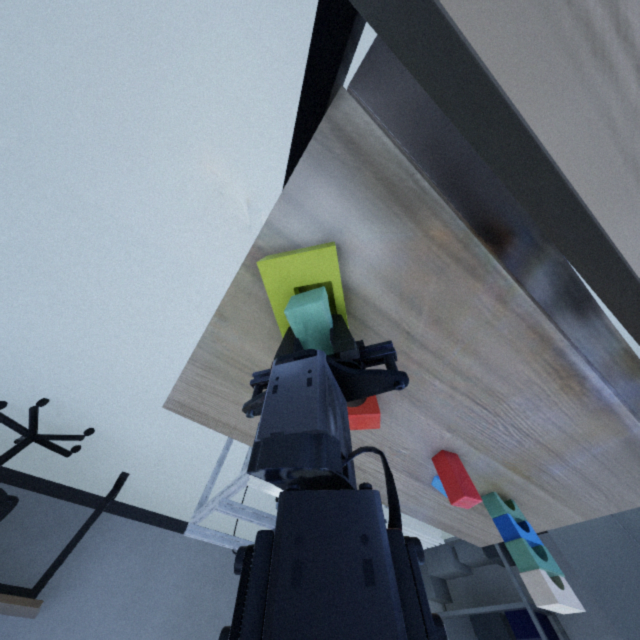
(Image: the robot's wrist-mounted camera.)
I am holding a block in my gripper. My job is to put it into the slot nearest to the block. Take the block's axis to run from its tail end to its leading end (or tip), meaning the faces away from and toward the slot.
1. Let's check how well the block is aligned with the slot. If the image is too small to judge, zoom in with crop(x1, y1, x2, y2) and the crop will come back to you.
crop(230, 240, 370, 380)
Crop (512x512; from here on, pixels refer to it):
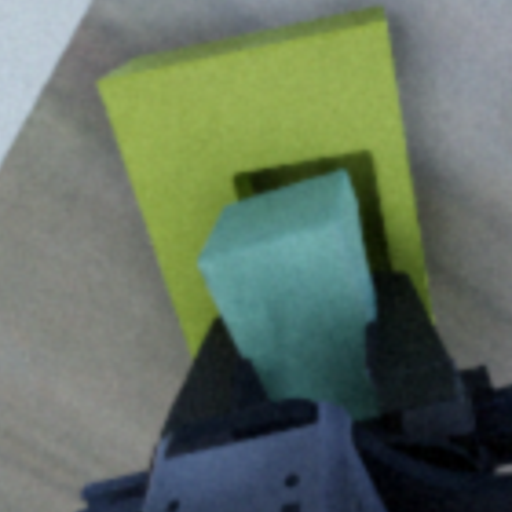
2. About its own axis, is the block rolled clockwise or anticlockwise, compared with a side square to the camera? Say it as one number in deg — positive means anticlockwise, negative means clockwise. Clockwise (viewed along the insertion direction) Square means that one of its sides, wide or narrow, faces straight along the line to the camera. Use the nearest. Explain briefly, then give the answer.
Across its leading end, its midline runs from [273, 316] to [386, 284]
Square to the camera, that would run from [269, 293] to [388, 307]
So it's rolled about 25° anticlockwise
=> +25
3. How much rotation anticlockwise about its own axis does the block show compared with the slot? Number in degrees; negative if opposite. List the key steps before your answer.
Across its leading end, its midline runs from [273, 316] to [386, 284]
Matched to the slot, that would run from [270, 309] to [388, 291]
So it's rolled about 8° anticlockwise
=> +8
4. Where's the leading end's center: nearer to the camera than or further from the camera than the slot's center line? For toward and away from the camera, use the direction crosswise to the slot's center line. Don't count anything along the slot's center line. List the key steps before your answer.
Leading end at [328, 300], slot at [328, 288]
Gap along the axis ≈ 2.6 mm
Pushed straight in, it lands at [329, 295]
Its miss has a component of 7.3 px further from the camera
Scale that way ≈ 3.63 px/mm
Offset = 7.3 / 3.63 = 2.0 mm
=> further
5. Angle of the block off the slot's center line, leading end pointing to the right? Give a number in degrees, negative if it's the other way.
+1
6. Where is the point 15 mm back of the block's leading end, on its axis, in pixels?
[324, 333]
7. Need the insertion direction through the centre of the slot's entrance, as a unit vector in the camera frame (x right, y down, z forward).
[0.04, -0.46, 0.89]
